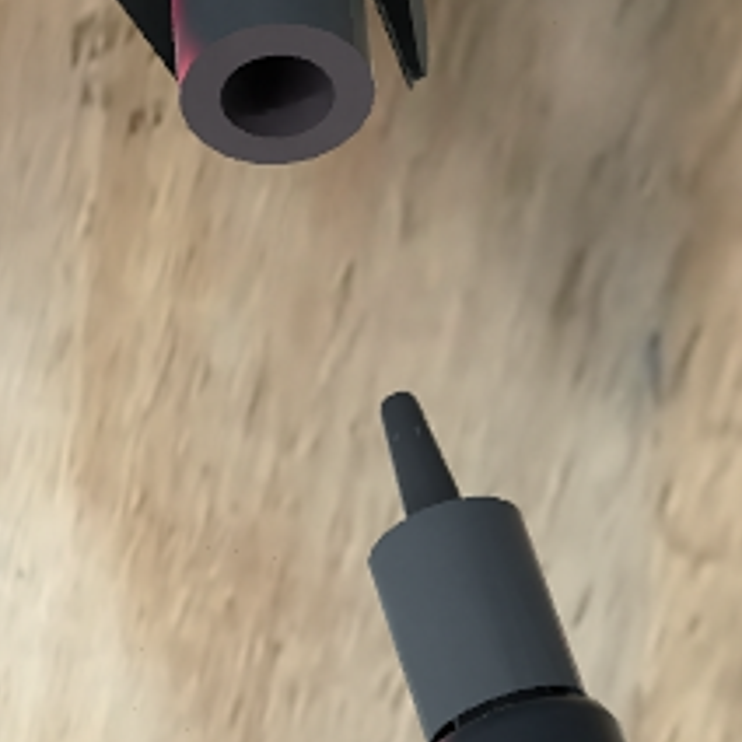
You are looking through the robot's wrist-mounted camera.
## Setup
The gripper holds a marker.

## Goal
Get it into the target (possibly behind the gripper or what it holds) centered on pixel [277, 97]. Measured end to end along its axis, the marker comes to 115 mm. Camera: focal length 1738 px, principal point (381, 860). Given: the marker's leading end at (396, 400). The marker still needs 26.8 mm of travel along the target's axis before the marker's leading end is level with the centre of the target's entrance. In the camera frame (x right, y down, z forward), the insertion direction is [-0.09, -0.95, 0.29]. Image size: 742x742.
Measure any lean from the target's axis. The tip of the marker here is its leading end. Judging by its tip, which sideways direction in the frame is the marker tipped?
Left
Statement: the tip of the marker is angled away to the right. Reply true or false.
false
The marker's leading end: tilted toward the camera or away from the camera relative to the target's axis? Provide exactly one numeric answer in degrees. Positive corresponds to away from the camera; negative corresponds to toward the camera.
1.2
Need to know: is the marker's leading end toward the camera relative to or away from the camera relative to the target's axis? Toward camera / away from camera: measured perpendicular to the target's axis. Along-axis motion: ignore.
Away
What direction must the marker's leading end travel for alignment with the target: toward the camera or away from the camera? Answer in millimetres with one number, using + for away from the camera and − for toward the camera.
-1.7
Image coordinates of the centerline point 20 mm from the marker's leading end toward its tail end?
(476, 633)
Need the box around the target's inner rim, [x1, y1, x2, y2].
[219, 55, 334, 137]
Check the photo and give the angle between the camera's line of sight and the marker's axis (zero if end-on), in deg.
58.1°
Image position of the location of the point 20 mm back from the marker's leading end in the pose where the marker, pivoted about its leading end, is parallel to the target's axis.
(423, 646)
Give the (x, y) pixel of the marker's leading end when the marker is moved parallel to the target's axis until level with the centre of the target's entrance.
(363, 104)
